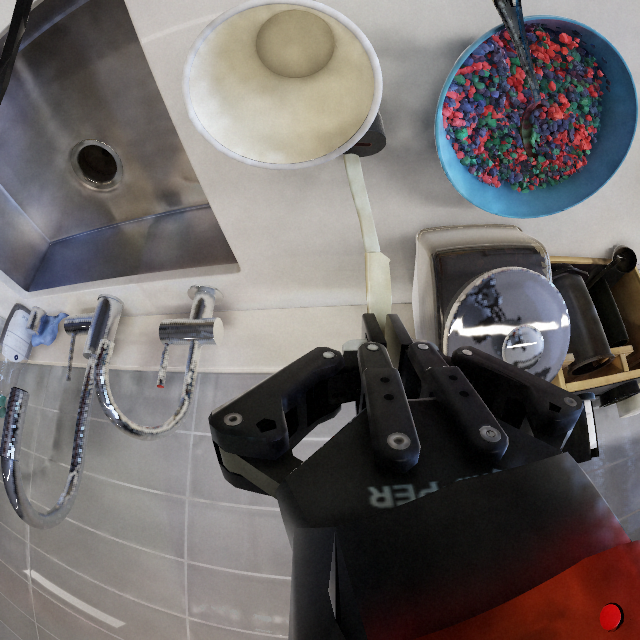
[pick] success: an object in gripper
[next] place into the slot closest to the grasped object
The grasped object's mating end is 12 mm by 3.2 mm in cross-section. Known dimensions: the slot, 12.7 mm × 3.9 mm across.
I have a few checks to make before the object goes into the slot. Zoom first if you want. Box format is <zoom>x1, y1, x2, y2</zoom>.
<zoom>290, 120, 390, 220</zoom>
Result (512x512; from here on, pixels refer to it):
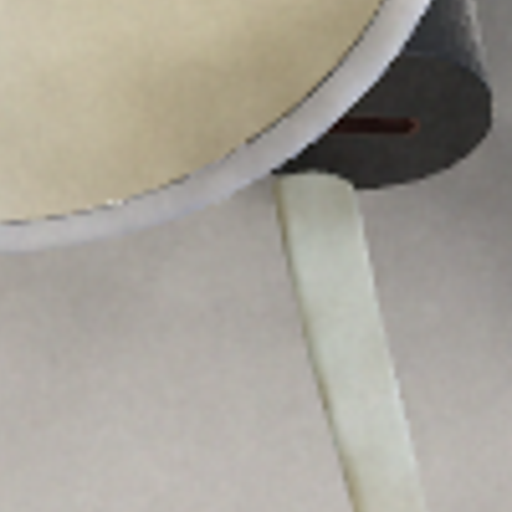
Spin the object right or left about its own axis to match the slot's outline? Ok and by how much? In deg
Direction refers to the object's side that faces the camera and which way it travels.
Left, 2°
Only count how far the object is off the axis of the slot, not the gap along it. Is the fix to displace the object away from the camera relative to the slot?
No
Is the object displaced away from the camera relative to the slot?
Yes
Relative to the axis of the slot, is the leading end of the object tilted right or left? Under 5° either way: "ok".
ok
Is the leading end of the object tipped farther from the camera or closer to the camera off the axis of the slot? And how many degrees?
Farther, 12°
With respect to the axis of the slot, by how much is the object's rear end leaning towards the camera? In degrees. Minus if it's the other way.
12
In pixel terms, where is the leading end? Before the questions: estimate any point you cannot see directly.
(310, 175)
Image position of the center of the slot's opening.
(369, 125)
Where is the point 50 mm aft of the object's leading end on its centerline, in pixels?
(357, 452)
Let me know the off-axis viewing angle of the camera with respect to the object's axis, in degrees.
45°
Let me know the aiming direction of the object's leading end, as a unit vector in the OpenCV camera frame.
[-0.07, -0.96, 0.26]
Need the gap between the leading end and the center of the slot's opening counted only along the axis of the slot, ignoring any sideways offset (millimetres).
5 mm
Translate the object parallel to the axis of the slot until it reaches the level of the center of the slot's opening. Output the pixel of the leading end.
(305, 146)
